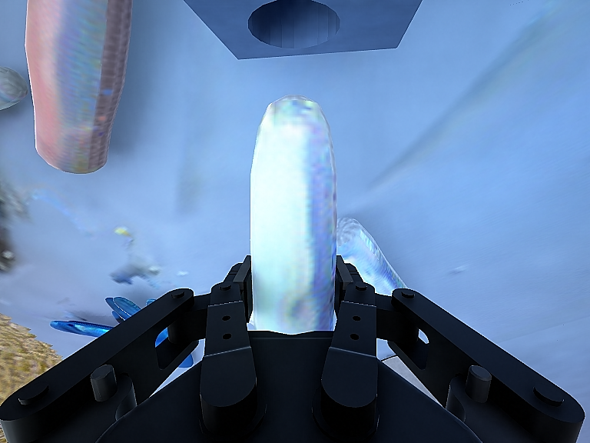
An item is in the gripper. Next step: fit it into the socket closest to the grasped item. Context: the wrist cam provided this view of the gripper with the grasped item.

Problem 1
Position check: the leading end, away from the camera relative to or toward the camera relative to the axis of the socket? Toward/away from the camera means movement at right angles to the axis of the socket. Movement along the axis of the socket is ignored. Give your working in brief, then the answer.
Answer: Leading end at (294, 97), socket at (294, 27)
Gap along the axis ≈ 26.0 mm
Pushed straight in, it lands at (294, 35)
Its miss has a component of 7.5 px away from the camera
Scale that way ≈ 1.17 px/mm
Offset = 7.5 / 1.17 = 6.4 mm
So: Away
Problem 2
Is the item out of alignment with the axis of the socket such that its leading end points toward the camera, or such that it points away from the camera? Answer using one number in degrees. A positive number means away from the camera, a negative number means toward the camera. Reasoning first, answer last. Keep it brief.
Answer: If it were straight, the item would be seen about 76° from end-on
It's seen about 76° from end-on
Its rear end leans 76 - 76 = 0°
So: 0
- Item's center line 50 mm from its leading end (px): (294, 202)
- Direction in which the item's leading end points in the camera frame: [0.00, -0.98, -0.21]
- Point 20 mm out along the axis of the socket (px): (294, 79)
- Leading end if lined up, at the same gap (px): (294, 94)
